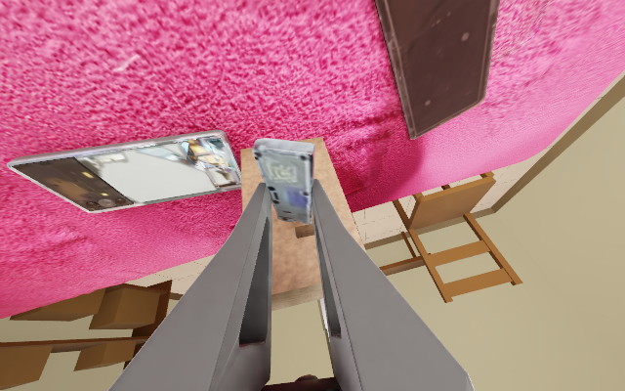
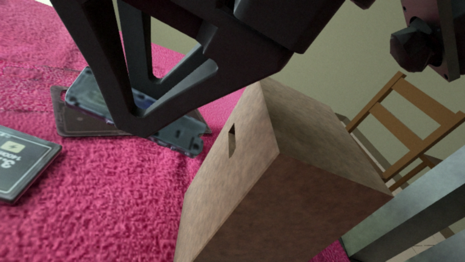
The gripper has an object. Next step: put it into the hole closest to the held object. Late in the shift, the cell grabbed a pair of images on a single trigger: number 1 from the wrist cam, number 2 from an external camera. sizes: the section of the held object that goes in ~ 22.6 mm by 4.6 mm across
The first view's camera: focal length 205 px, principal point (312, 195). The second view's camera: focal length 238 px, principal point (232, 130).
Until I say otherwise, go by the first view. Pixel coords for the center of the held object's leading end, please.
(295, 219)

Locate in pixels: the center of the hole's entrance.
(312, 229)

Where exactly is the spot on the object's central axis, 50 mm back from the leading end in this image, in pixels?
(286, 172)

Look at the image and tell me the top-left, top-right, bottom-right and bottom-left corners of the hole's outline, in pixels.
(292, 227), (330, 219), (333, 231), (294, 239)

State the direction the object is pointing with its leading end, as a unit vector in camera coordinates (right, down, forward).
[0.00, 0.49, 0.87]

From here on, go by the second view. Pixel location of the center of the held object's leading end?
(203, 142)

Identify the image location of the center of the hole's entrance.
(231, 140)

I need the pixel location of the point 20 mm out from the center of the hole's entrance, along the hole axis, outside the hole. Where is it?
(200, 128)

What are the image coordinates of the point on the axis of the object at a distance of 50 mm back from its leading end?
(109, 100)

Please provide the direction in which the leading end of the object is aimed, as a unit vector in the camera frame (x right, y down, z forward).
[0.84, 0.41, 0.35]

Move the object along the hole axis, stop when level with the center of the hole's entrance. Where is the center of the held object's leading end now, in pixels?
(231, 152)

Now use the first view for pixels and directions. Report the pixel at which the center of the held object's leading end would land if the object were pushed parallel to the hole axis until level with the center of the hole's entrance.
(297, 231)

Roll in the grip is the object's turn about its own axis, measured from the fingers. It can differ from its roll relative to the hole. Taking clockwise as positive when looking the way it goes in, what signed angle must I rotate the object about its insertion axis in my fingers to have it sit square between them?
-14°

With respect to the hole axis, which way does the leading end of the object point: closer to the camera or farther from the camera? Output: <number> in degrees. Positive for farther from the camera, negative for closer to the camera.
6

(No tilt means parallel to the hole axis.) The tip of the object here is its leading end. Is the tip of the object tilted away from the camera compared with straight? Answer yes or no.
yes

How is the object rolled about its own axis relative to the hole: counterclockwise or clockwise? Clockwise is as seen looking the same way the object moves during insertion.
clockwise

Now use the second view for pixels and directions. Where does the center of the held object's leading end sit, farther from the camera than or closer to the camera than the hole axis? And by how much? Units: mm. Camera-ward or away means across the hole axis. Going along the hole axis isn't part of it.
closer, 8.6 mm

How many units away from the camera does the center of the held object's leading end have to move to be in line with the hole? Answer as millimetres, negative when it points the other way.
8.6

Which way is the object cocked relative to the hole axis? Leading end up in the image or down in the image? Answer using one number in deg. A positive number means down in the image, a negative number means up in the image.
4

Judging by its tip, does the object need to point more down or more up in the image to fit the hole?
up

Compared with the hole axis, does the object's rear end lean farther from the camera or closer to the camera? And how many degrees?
closer, 4°
